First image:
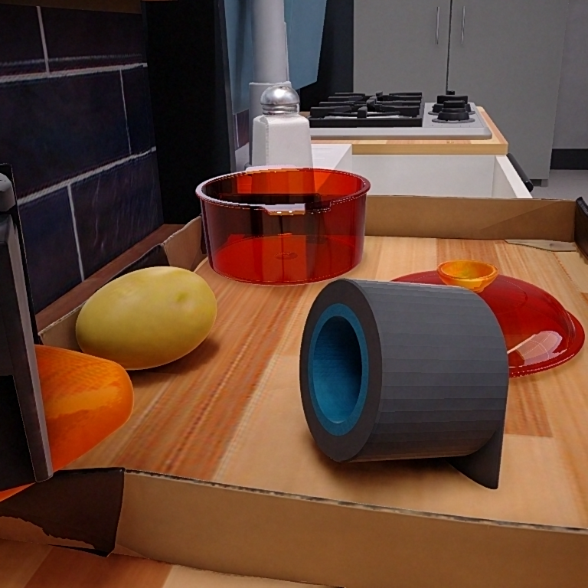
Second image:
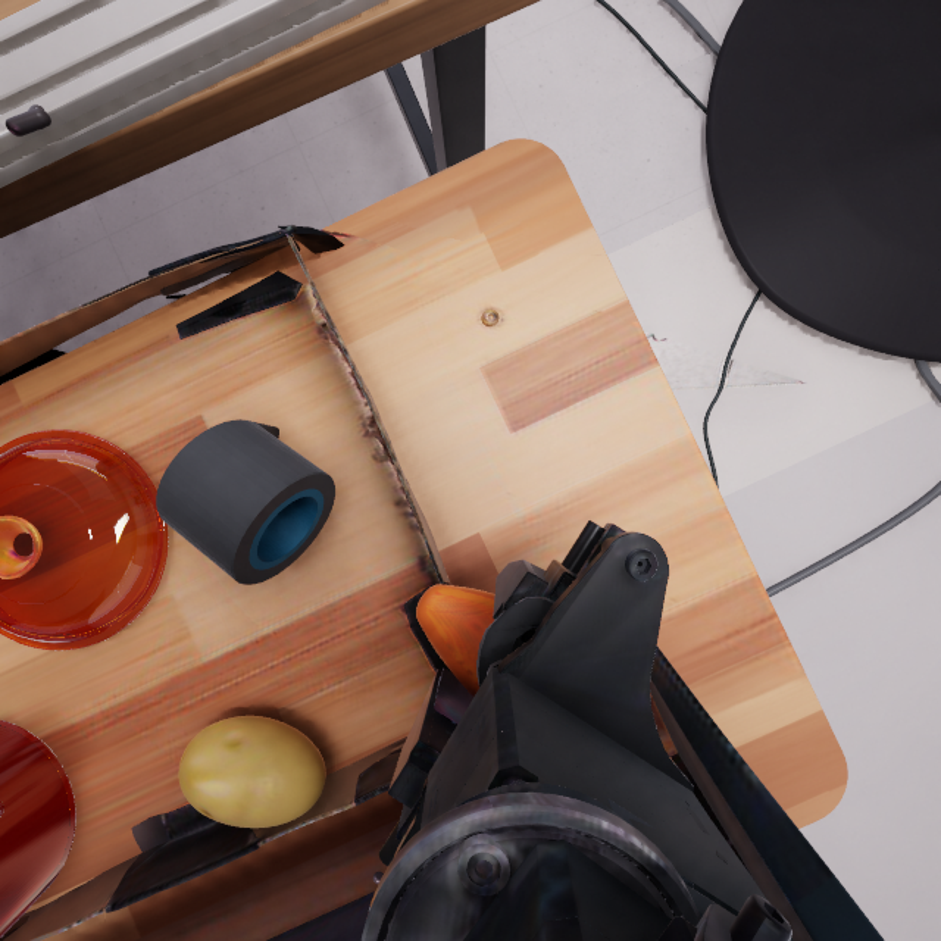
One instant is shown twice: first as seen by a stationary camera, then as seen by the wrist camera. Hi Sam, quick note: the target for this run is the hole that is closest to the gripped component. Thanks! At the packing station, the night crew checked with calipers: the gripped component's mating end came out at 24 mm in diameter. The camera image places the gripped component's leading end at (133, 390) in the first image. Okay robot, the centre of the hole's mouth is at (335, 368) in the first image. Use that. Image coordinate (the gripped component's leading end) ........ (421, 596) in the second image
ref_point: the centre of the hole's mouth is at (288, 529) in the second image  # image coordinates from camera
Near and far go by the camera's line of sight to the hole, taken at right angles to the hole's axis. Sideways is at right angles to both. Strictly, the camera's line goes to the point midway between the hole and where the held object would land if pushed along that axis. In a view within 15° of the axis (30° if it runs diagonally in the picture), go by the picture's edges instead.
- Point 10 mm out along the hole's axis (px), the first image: (298, 368)
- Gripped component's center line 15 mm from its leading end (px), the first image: (56, 405)
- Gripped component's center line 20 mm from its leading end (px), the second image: (474, 632)
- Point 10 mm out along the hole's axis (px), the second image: (311, 546)
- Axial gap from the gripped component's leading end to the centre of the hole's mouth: 49.9 mm
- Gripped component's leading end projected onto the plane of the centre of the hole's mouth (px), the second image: (304, 509)
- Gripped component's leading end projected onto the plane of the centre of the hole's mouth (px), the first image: (348, 389)
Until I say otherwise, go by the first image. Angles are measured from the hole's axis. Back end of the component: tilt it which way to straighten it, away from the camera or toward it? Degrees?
Toward the camera, 6°
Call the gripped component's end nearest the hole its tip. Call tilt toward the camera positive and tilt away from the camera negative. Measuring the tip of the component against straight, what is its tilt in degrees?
+6°
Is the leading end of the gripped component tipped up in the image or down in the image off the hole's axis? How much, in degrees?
Up, 11 degrees
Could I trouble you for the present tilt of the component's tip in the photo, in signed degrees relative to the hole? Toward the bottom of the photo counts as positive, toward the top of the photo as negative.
-11°
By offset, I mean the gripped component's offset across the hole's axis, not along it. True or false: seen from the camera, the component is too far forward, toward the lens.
True
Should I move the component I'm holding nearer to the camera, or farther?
I should move it farther.
